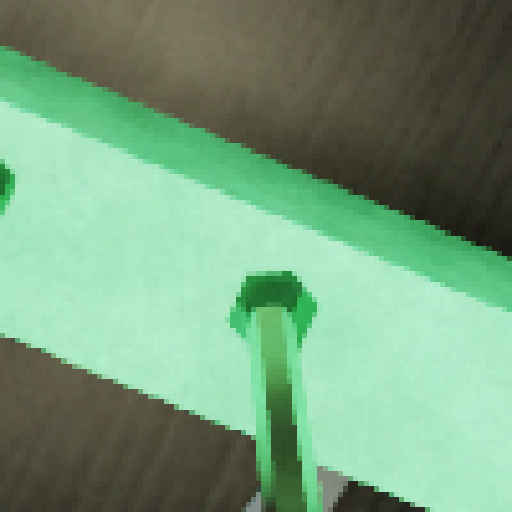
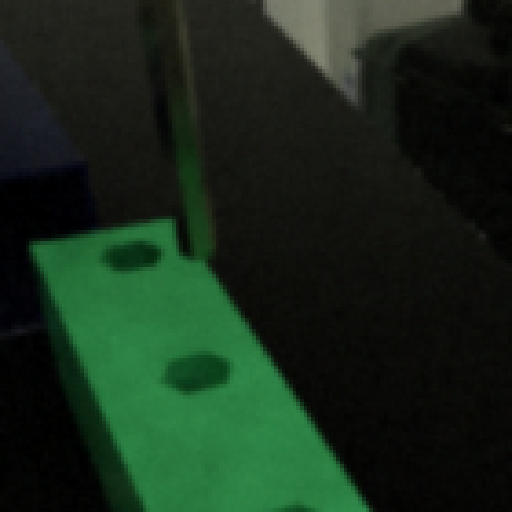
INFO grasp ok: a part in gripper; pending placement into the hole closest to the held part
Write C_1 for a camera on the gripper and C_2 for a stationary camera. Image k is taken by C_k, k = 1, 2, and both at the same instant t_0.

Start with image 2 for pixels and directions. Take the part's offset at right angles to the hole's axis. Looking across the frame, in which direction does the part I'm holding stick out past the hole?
To the right.
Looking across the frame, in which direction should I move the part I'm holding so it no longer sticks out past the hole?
To the left.
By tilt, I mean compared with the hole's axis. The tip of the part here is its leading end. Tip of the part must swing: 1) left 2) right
2
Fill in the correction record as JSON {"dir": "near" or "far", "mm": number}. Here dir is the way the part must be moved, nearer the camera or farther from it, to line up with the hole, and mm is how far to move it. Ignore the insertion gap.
{"dir": "near", "mm": 2.8}
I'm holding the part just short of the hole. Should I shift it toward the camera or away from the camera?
I should shift it toward the camera.
